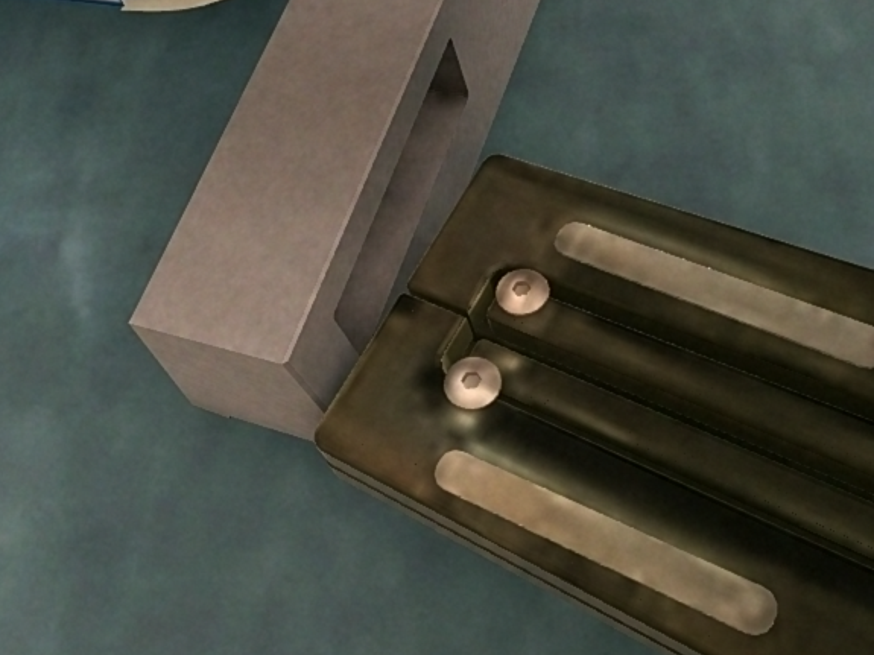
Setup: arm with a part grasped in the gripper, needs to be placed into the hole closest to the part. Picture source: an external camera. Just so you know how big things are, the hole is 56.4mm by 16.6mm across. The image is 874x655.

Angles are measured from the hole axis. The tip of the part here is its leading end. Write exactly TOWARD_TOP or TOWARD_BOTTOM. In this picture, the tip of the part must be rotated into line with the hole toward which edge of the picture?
TOWARD_BOTTOM
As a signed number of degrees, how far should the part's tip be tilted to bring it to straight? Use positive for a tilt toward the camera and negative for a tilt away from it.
+3.6°
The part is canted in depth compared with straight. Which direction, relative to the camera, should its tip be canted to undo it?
Toward the camera
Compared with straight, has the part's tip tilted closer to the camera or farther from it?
Farther from the camera.
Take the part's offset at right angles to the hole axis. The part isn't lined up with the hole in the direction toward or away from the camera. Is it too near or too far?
Too near
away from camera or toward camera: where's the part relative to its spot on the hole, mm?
toward camera, 11.5 mm
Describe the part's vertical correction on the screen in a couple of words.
Move it up
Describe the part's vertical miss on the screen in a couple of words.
Too far down
